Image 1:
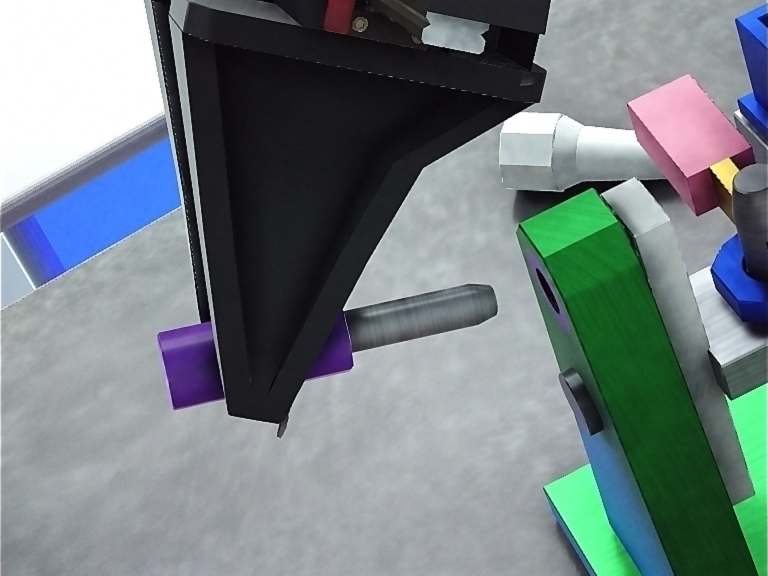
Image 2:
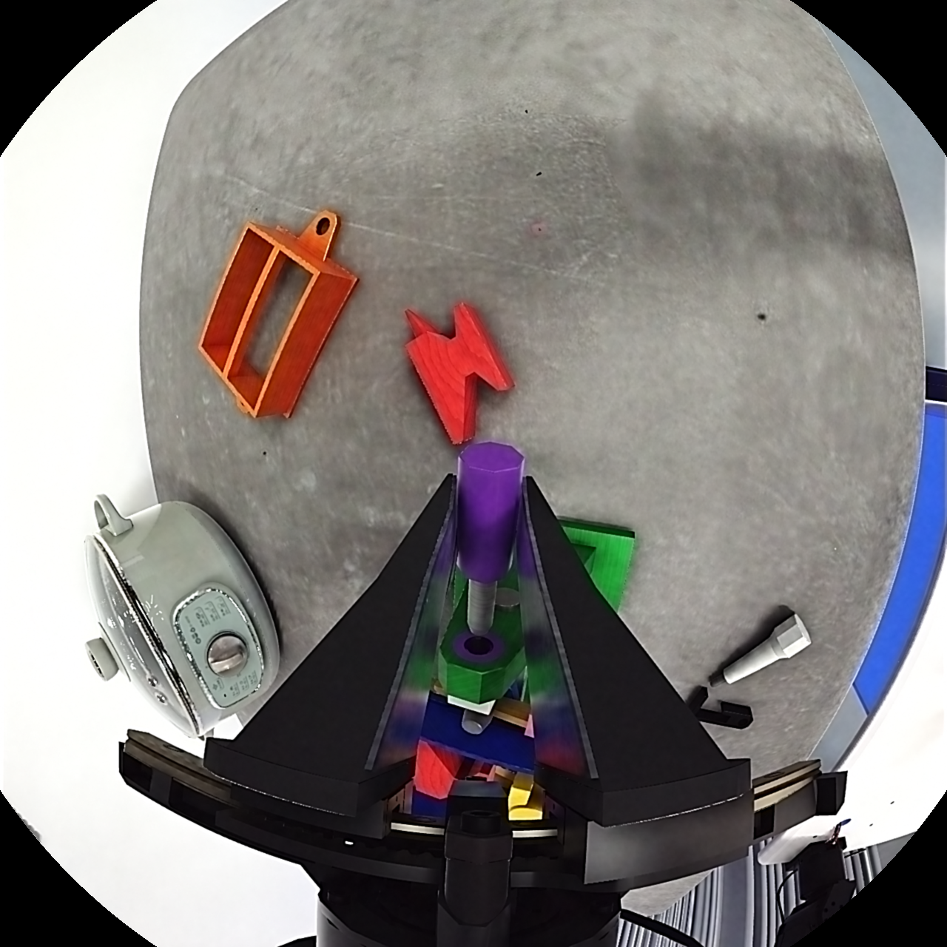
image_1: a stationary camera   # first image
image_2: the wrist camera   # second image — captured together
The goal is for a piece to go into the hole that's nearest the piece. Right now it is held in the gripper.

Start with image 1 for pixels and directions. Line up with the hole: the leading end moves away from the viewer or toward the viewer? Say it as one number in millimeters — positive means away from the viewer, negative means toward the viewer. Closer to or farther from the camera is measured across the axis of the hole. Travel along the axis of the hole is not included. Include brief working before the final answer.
Image 1: leading end at [493, 299], hole at [548, 290]
Image 2: leading end at [479, 628], hole at [478, 645]
Let g be the gap along the axis, d the offset away from image 1's camera, and s the offset downward in image 1
s ≈ -3.3 mm
In image 1 it looks 9.9 mm out along the axis: 0.99 g + 0.13 d = 9.9
In image 2 it looks -0.1 mm across the axis (right is positive): 0.92 d - 0.39 s = -0.1
Solving: g = 10.2 mm, d = -1.5 mm
Answer: 1.5
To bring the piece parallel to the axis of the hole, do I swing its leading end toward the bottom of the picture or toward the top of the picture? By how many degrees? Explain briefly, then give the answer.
Leading end at [493, 299]
50 mm back along its center line: [233, 357]
If it were straight, that would be at [257, 422]
The difference has a component of 68.5 px toward the top of the picture
At about 5.39 px/mm, that's 68.5 / 5.39 = 12.7 mm
Its back end leans asin(12.7 / 50) = 15° that way, so its leading end points toward the bottom of the picture
Answer: 15° up
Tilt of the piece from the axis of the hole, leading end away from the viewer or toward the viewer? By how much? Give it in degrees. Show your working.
If it were straight, the piece would be seen about 84° from end-on
It's seen about 79° from end-on
Its back end leans 84 - 79 = 5° toward the viewer, so its leading end points away from the viewer
Answer: 5° away
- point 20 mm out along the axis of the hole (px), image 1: [455, 339]
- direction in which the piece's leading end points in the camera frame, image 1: [0.97, -0.21, 0.14]
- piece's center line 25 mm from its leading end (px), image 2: [483, 575]
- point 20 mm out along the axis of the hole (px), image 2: [481, 598]
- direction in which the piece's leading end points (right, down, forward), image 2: [-0.04, 0.86, 0.50]
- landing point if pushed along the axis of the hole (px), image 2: [478, 652]
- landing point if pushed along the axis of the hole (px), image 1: [541, 275]
